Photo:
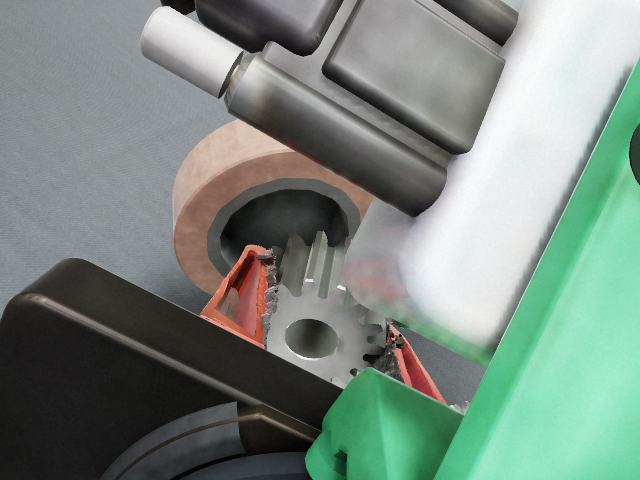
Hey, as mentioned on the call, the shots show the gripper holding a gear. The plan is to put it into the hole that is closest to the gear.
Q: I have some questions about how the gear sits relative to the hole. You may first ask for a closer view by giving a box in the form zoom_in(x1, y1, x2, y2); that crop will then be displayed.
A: zoom_in(150, 130, 430, 410)
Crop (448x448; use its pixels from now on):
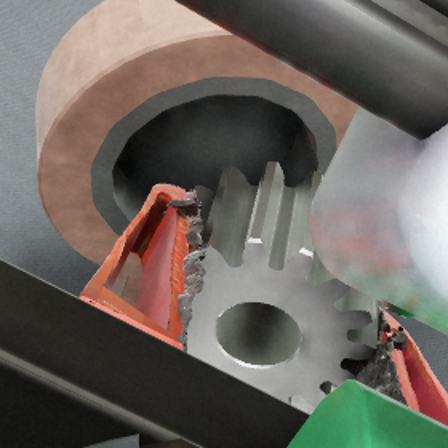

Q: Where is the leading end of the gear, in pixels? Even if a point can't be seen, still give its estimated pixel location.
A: (273, 249)

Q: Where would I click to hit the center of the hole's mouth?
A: (217, 175)

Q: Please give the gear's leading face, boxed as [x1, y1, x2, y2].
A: [171, 160, 378, 327]

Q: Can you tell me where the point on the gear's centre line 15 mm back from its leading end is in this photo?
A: (264, 298)

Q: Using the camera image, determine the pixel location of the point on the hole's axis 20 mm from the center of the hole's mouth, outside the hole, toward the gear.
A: (234, 245)

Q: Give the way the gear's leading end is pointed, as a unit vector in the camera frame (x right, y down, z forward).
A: [0.12, -0.53, 0.84]

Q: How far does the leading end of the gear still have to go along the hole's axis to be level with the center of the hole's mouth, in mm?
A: 20 mm

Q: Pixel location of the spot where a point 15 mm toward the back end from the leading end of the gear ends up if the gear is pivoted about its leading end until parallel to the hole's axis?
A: (290, 309)

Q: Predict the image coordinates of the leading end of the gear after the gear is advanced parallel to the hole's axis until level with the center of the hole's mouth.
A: (254, 180)

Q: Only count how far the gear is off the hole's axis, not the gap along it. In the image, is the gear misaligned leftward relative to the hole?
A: No

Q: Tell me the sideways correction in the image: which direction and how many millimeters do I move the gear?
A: Left, 7 mm

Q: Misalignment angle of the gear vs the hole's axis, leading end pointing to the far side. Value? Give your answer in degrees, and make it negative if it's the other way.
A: 16

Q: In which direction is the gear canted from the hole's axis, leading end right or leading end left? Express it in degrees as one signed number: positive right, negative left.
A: 17

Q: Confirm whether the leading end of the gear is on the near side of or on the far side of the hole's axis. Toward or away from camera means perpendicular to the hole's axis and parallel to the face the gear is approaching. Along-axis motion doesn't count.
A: Far side
